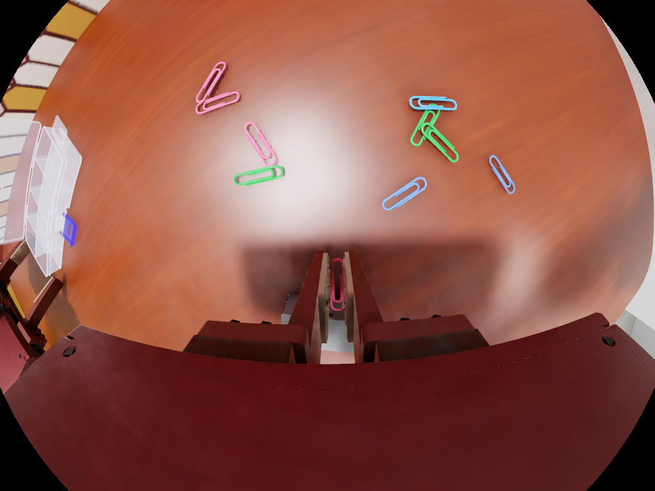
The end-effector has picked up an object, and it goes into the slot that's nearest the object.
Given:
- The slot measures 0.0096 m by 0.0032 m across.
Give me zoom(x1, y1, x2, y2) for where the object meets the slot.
zoom(290, 250, 390, 350)
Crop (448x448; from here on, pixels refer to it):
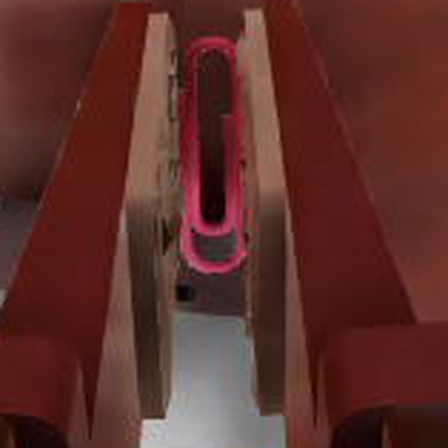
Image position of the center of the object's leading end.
(214, 274)
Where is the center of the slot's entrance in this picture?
(151, 289)
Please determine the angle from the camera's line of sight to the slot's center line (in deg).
57
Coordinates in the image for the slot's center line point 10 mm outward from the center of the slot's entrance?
(160, 215)
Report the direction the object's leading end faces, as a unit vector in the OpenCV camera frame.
[0.04, 0.98, 0.19]
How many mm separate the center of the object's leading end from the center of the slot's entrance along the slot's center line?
3.2 mm
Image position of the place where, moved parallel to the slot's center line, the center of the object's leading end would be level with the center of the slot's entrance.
(211, 297)
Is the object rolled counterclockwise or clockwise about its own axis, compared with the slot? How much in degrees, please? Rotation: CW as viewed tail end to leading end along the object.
0°
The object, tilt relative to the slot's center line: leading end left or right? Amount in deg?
9° right
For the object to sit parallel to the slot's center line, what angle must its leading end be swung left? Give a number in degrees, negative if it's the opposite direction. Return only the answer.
+9
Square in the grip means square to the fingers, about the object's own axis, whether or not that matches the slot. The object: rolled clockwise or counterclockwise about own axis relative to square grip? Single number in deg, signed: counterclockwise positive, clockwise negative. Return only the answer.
+1
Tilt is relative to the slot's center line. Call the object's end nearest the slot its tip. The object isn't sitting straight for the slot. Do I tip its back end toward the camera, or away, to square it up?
Toward
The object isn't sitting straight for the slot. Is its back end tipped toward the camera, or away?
Away
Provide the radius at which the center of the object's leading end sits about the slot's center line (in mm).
7.1
